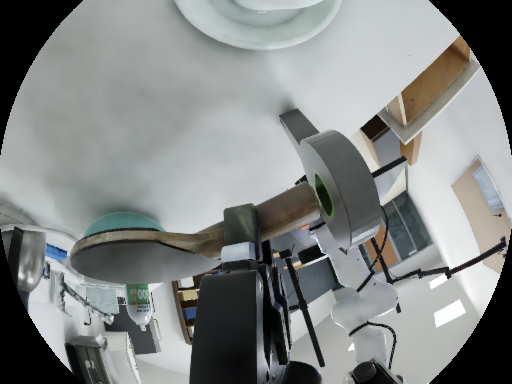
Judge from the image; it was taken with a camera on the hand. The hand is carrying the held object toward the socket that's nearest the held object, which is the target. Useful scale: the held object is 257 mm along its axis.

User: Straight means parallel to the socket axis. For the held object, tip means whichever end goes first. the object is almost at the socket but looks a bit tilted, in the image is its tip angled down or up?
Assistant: its tip is angled up.
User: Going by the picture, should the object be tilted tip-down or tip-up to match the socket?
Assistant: tip-down
